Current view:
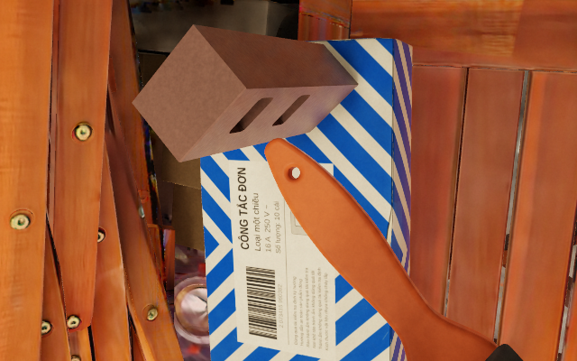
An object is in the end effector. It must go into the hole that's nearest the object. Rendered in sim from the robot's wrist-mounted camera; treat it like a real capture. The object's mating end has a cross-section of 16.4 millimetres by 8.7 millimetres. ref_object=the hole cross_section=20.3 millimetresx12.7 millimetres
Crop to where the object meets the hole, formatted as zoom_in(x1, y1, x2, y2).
zoom_in(170, 20, 430, 280)
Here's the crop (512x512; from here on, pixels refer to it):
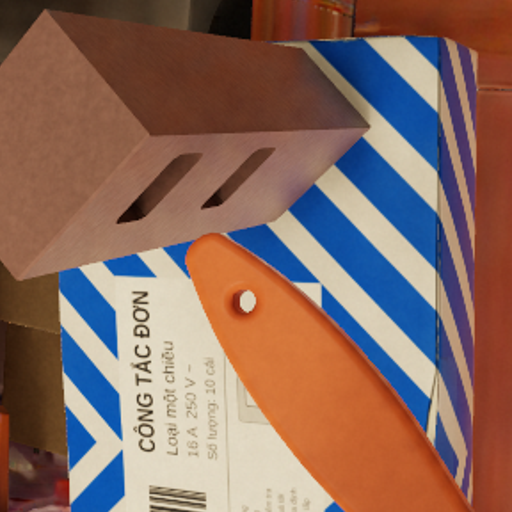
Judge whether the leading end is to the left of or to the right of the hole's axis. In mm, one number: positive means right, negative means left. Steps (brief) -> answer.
Leading end at [198, 240], hole at [159, 188]
Gap along the axis ≈ 13.6 mm
Pushed straight in, it lands at [155, 188]
Its miss has a component of 3.3 px left
Scale that way ≈ 5.07 px/mm
Offset = 3.3 / 5.07 = 0.7 mm
Answer: -0.7
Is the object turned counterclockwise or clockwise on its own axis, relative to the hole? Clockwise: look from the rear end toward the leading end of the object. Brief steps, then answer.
Across its leading end, its midline runs from [184, 253] to [213, 227]
Matched to the hole, that would run from [186, 253] to [211, 227]
So it's rolled about 15° clockwise
Answer: Clockwise
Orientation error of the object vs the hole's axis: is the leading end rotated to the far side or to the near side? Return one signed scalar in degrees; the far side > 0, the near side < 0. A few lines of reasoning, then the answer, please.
If it were straight, the object would be seen about 77° from end-on
It's seen about 77° from end-on
Its rear end leans 77 - 77 = 0°
Answer: 0
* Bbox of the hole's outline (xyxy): [112, 152, 206, 225]
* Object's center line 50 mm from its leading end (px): [361, 443]
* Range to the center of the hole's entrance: 21.8 cm
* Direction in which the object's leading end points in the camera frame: [-0.62, -0.77, 0.16]
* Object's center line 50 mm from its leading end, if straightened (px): [364, 440]
